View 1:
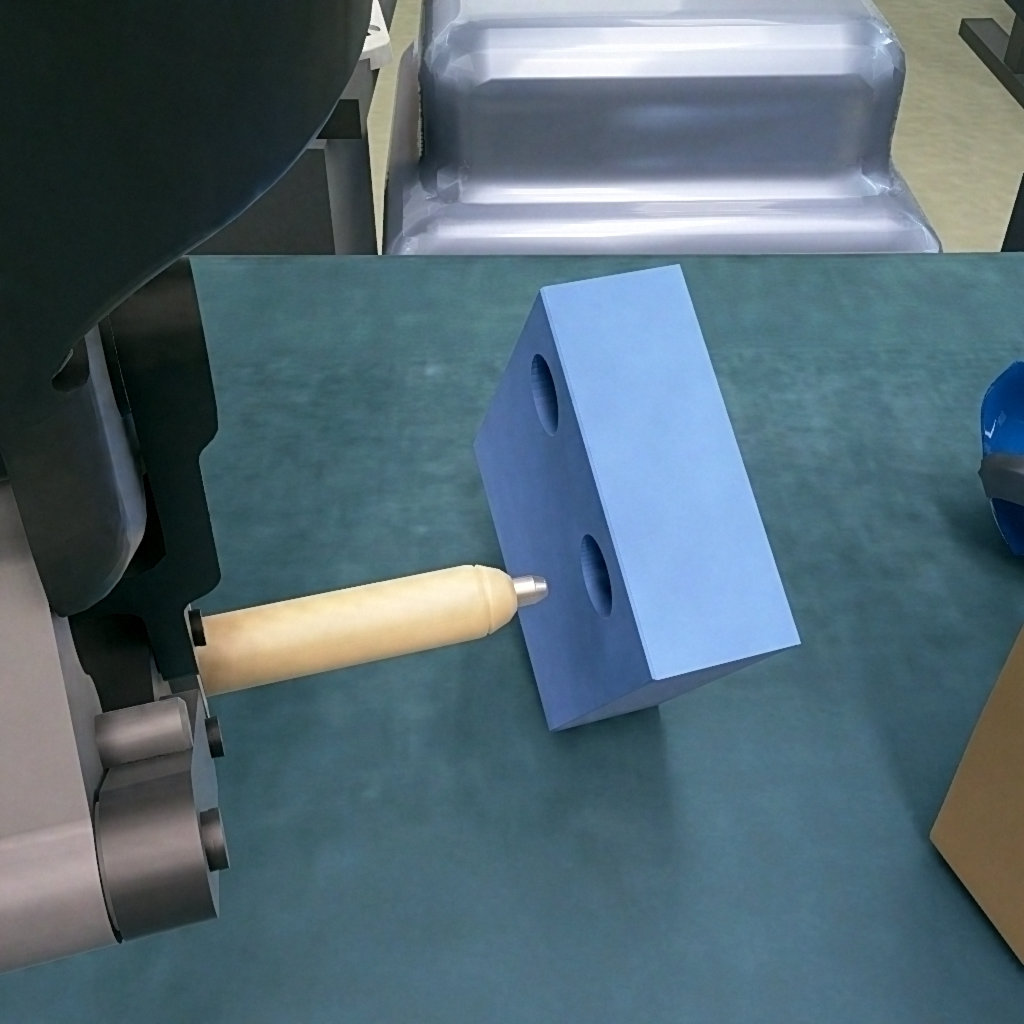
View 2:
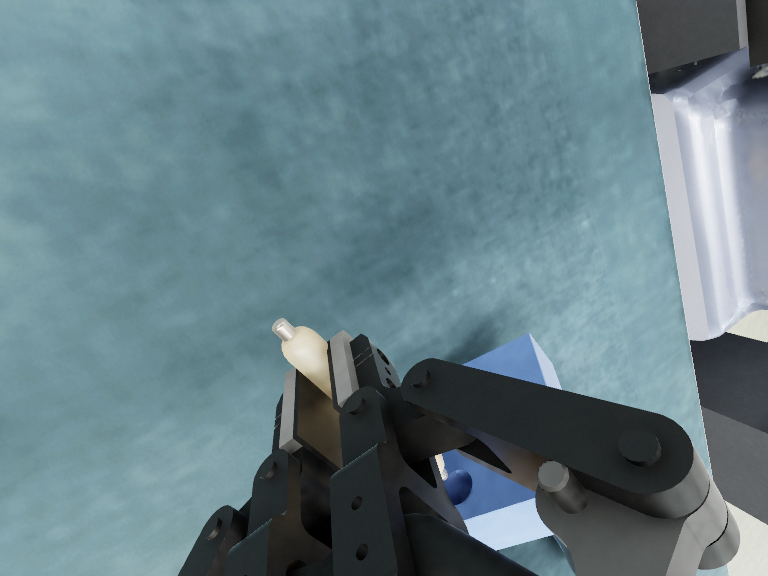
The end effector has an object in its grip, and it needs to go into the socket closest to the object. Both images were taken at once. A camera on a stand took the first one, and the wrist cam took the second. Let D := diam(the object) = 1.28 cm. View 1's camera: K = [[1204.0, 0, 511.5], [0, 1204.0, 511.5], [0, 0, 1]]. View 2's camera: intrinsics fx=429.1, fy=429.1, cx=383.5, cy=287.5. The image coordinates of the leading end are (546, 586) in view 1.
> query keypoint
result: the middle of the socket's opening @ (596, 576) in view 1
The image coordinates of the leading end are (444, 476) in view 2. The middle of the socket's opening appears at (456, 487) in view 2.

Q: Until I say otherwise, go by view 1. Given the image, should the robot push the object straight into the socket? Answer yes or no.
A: Yes. It's lined up and straight, so slide it straight in.
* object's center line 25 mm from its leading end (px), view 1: (406, 615)
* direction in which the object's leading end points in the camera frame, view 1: [0.95, -0.18, 0.24]
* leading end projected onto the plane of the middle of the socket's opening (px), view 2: (457, 488)
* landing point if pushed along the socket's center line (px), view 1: (596, 574)
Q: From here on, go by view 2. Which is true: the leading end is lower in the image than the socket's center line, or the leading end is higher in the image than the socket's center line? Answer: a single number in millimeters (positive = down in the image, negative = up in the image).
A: +0.2
